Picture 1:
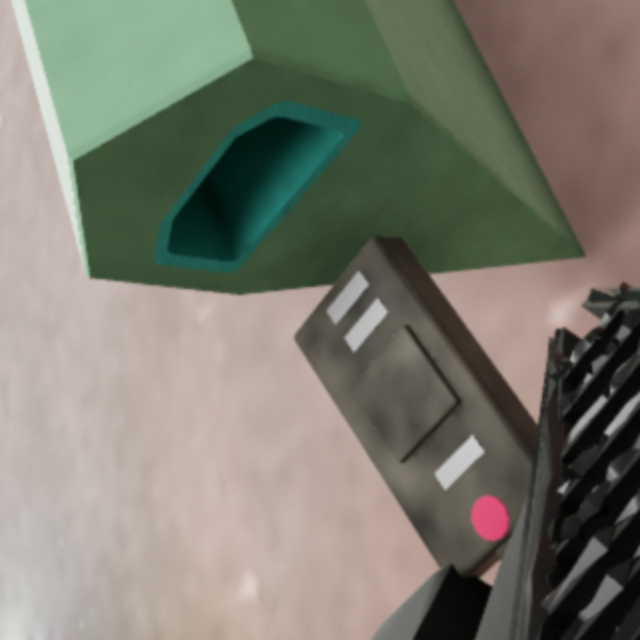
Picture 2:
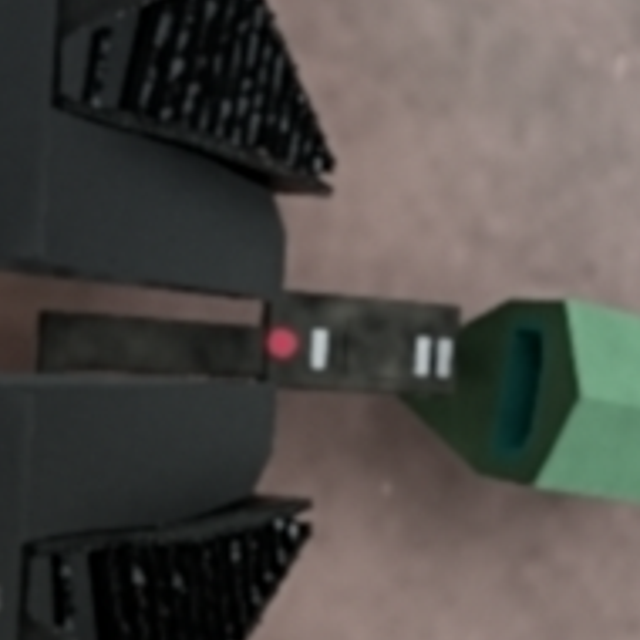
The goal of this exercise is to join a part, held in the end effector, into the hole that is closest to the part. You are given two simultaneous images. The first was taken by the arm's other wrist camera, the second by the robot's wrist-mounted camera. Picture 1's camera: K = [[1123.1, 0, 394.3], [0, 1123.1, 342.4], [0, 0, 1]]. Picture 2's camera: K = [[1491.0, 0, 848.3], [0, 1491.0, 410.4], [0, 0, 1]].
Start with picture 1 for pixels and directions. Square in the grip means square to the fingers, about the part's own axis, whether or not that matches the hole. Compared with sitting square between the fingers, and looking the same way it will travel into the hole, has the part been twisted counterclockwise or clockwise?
clockwise
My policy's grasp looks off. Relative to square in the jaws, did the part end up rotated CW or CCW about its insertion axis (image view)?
CW
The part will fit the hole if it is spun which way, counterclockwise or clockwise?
counterclockwise
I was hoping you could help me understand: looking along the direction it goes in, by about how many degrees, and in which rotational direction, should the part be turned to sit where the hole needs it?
2° counterclockwise
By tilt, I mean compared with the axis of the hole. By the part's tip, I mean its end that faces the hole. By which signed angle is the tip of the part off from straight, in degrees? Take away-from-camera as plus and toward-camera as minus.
-2°
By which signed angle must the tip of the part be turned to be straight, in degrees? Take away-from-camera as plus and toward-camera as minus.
+2°
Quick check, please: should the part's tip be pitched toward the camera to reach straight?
No
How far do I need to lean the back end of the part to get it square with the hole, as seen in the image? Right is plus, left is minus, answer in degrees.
-11°
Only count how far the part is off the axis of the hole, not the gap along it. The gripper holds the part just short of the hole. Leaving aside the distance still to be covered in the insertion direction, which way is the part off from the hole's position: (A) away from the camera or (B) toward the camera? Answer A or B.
A
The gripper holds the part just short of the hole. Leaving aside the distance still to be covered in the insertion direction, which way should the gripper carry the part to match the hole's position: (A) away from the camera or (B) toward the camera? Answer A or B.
B
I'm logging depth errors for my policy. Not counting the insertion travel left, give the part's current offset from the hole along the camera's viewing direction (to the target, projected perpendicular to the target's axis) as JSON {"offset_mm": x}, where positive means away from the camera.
{"offset_mm": 11}
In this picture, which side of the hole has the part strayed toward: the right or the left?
It has strayed toward the right.
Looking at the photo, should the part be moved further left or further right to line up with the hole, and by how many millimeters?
Further left, 5 mm
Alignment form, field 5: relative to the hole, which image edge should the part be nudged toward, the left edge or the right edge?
Left edge
